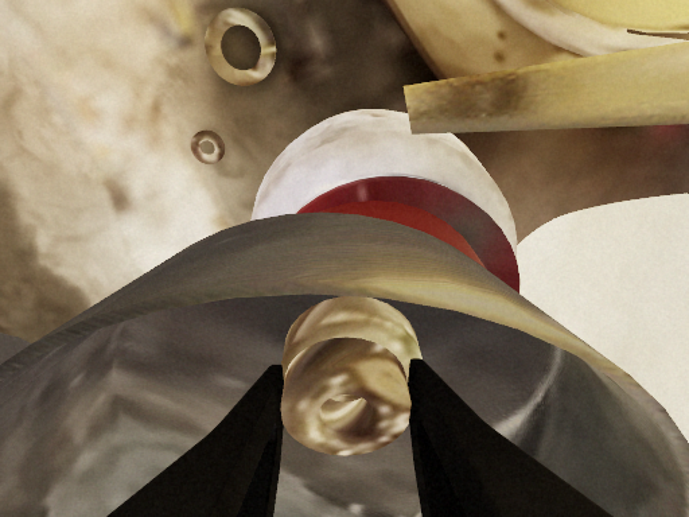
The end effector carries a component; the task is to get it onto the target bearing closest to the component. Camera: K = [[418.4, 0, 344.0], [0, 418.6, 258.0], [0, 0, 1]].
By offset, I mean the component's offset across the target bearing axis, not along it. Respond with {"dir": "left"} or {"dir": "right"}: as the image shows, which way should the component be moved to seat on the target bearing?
{"dir": "right"}

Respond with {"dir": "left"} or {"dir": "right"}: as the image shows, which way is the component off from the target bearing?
{"dir": "left"}

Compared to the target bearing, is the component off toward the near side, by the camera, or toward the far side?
Toward the far side, 2 mm.

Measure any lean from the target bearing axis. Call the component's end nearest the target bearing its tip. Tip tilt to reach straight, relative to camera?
2° away from the camera.

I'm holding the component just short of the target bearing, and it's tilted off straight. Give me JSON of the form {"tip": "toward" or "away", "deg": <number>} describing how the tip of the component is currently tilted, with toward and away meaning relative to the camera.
{"tip": "toward", "deg": 2}

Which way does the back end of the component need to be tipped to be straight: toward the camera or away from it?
The back end needs to be tipped toward the camera.
